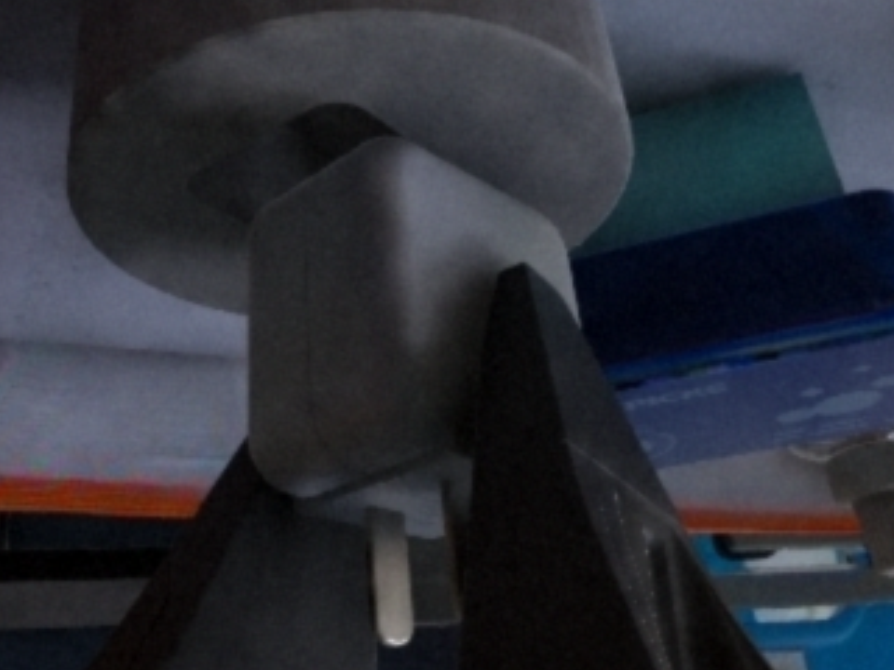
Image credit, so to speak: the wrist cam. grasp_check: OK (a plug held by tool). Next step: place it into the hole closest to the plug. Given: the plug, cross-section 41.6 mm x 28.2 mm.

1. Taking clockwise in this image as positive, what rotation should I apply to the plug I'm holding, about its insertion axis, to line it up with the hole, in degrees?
+7°
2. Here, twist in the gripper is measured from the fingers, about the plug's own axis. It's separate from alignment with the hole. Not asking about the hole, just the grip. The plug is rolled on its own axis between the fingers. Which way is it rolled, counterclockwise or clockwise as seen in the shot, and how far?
Counterclockwise, 8°
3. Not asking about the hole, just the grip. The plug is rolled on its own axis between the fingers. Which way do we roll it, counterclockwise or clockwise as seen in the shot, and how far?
Clockwise, 8°
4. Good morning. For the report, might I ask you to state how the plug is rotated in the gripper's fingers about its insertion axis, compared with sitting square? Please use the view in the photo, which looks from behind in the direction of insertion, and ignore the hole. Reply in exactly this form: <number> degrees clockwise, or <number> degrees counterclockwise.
8 degrees counterclockwise
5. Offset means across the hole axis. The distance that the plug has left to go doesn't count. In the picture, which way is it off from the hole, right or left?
right
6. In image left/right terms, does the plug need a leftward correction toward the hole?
Yes
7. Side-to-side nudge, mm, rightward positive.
-7.7 mm
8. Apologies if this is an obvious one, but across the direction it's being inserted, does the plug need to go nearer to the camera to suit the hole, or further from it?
further
